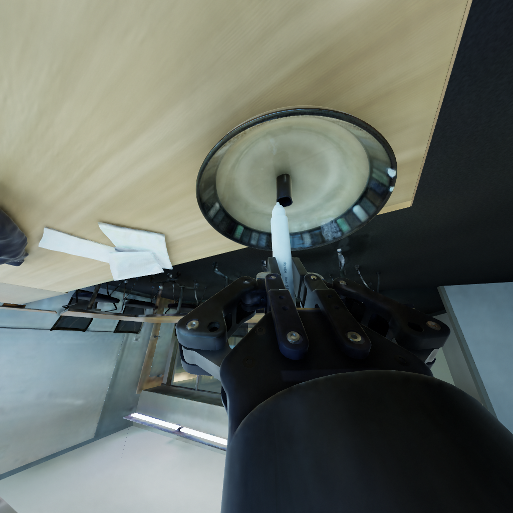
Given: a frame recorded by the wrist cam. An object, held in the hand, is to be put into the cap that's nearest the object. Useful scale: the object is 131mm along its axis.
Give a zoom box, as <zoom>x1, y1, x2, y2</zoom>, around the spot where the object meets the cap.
<zoom>220, 160, 320, 260</zoom>
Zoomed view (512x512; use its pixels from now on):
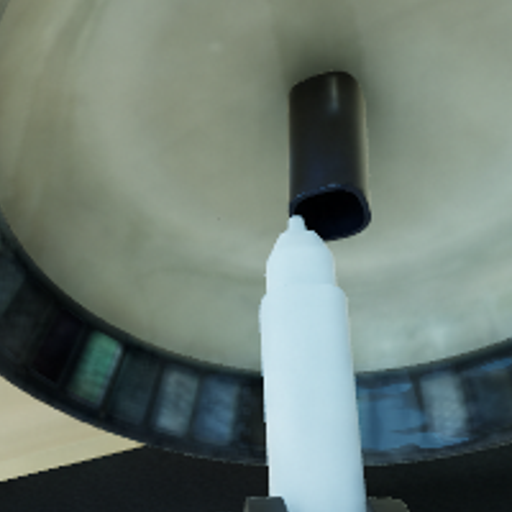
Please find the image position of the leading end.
(295, 218)
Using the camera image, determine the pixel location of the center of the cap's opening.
(329, 215)
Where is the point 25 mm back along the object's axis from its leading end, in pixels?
(302, 309)
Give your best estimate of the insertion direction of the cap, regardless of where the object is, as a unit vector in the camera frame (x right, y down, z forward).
[0.03, -0.91, 0.41]
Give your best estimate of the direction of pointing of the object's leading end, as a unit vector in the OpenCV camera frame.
[-0.01, -0.90, 0.43]
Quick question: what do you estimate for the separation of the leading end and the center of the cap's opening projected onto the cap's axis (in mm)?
3
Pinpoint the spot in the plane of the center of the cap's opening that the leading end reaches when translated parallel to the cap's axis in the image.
(295, 207)
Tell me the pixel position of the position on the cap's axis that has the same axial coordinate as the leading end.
(330, 225)
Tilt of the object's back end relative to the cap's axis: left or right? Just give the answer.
right
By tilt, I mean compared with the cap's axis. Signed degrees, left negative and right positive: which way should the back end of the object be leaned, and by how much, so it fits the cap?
-2.3°
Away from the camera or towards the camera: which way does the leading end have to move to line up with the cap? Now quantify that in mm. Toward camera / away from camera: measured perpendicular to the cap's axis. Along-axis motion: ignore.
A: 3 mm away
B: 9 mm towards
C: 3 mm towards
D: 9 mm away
A
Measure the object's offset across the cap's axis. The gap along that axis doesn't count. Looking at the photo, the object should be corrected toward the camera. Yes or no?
No
